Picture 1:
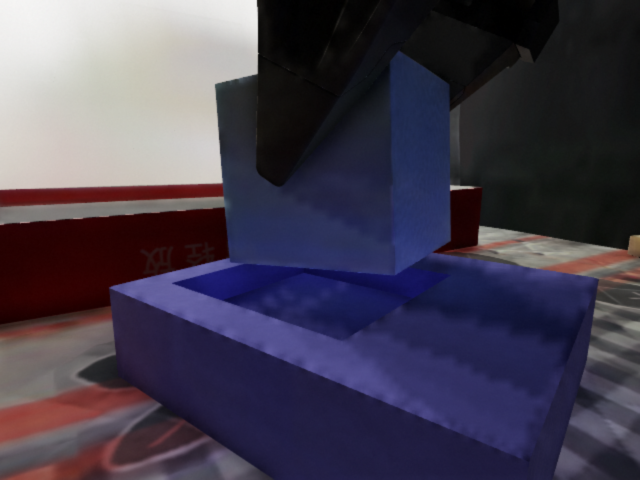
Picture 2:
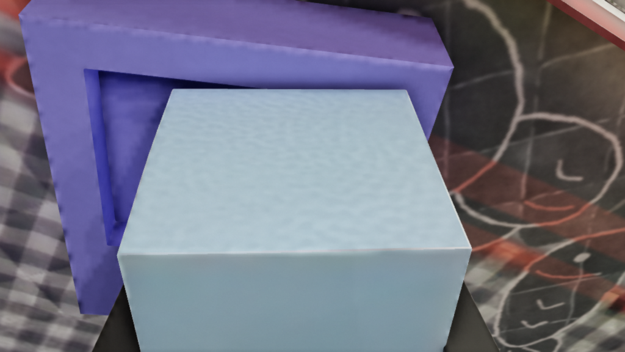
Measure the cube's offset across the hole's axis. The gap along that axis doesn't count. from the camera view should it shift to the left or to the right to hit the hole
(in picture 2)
to the left
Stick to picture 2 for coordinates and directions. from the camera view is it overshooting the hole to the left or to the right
to the right
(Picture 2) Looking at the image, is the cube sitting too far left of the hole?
No
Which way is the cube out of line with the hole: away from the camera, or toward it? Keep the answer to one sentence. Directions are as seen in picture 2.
It is out of line toward the camera.
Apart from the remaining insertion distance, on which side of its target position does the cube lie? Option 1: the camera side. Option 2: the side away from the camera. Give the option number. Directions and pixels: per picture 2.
1
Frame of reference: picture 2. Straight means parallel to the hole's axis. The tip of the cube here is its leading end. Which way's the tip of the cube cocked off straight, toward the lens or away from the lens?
Away
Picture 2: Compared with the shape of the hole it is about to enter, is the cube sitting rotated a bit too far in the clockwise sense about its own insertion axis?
No
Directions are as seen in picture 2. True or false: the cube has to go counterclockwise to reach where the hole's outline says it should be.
False.
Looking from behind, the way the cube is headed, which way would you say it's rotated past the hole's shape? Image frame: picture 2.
Counterclockwise.
